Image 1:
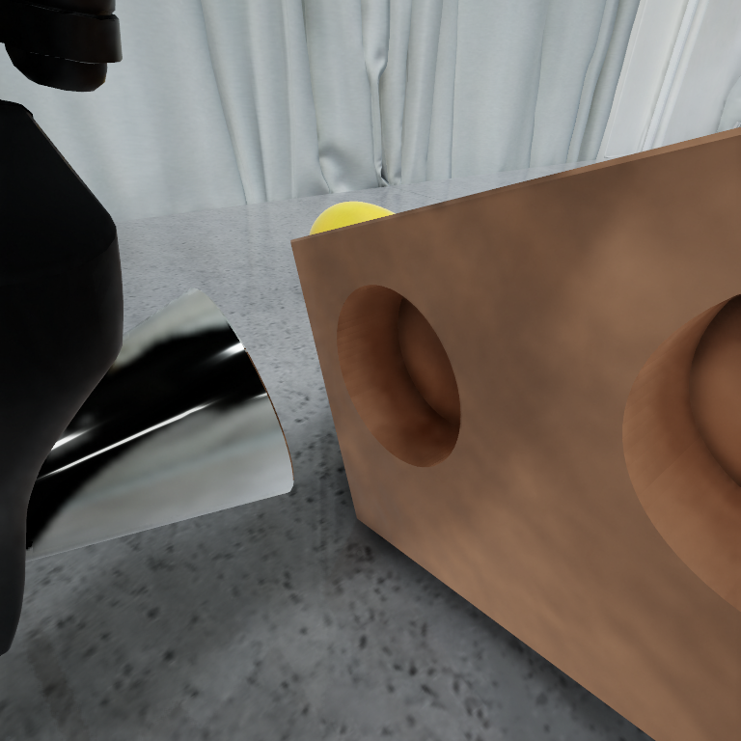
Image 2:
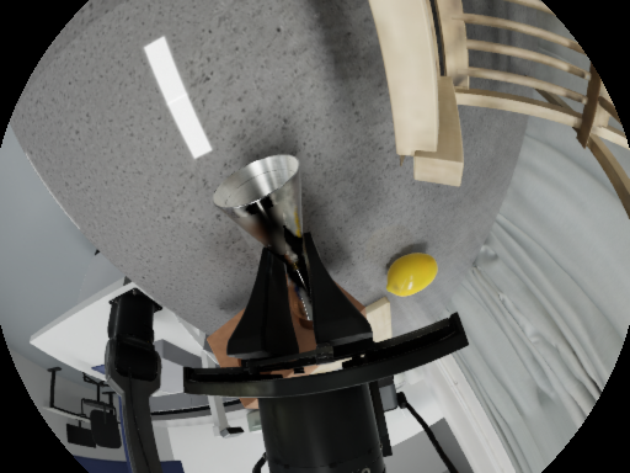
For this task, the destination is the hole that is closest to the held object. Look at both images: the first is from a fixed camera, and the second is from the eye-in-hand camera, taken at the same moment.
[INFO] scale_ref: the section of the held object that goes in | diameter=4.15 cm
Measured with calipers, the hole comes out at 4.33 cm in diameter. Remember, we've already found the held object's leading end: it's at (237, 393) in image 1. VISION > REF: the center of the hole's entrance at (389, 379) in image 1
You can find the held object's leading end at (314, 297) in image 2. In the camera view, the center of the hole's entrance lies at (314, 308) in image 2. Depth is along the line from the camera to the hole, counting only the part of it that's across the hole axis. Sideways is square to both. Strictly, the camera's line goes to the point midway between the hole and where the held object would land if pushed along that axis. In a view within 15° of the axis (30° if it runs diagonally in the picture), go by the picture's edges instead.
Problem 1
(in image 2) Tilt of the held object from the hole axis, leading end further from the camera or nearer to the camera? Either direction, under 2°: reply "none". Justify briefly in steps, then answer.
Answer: If it were straight, the held object would be seen about 29° from end-on
It's seen about 34° from end-on
Its tail end leans 34 - 29 = 5° further from the camera, so its leading end points nearer to the camera
Answer: Nearer

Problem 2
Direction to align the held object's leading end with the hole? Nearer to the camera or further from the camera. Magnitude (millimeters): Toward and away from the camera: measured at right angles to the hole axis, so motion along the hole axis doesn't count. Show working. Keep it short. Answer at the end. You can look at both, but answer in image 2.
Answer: Image 2: leading end at (314, 297), hole at (314, 308)
Image 1: leading end at (237, 393), hole at (389, 379)
Let g be the gap along the axis, d the offset away from image 2's camera, and s the offset to the right in image 2
s ≈ 4.8 mm
In image 2 it looks 7.9 mm out along the axis: 0.45 g + 0.9 d - 0.02 s = 7.9
In image 1 it looks 27.5 mm out along the axis: 0.84 g + 0.32 d + 0.43 s = 27.5
Solving: g = 33.2 mm, d = -7.7 mm
Answer: 7.7 mm further

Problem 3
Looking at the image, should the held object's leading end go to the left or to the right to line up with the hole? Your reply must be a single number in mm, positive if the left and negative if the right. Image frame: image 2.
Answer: 4.8
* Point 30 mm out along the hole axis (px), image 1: (268, 431)
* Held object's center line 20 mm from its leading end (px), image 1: (126, 443)
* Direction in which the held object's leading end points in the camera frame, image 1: [0.79, -0.40, 0.47]
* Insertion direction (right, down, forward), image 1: [0.80, -0.32, 0.51]
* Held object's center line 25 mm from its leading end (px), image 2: (305, 281)
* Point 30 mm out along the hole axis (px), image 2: (306, 295)
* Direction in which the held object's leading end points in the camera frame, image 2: [0.26, 0.70, 0.67]
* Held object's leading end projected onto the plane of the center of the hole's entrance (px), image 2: (322, 312)
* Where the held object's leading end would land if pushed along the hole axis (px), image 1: (375, 343)
